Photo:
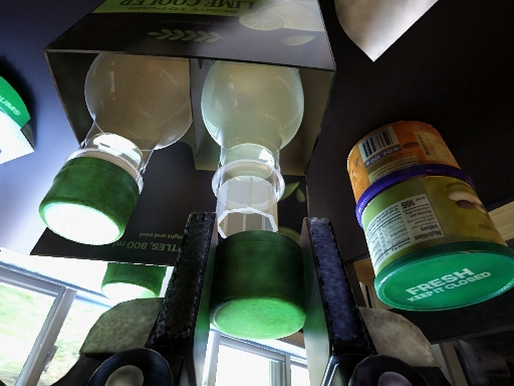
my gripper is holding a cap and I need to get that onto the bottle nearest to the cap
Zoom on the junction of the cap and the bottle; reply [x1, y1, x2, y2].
[140, 140, 350, 350]
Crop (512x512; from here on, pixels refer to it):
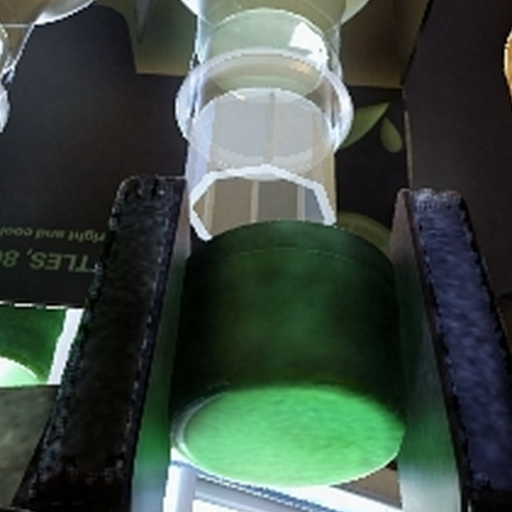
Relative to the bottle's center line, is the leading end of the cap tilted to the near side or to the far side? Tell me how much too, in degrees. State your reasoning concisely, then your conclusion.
If it were straight, the cap would be seen about 60° from end-on
It's seen about 55° from end-on
Its back end leans 60 - 55 = 5° to the near side, so its leading end points to the far side
Final answer: 5° to the far side
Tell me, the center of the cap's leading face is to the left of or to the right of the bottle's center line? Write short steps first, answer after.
Leading end at (288, 292), bottle at (258, 213)
Gap along the axis ≈ 14.4 mm
Pushed straight on, it lands at (290, 192)
Its miss has a component of 31.0 px right
Scale that way ≈ 7.61 px/mm
Offset = 31.0 / 7.61 = 4.1 mm
Final answer: Right
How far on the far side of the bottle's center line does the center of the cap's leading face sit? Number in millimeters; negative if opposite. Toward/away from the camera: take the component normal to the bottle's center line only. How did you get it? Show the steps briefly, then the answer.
Leading end at (288, 292), bottle at (258, 213)
Gap along the axis ≈ 14.4 mm
Pushed straight on, it lands at (290, 192)
Its miss has a component of 22.1 px to the near side
Scale that way ≈ 4.54 px/mm
Offset = 22.1 / 4.54 = 4.9 mm
Final answer: -4.9
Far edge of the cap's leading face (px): (284, 352)
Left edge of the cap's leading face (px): (177, 288)
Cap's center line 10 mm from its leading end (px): (287, 371)
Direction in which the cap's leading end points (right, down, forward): [0.02, -0.67, 0.74]
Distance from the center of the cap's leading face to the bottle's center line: 6.3 mm
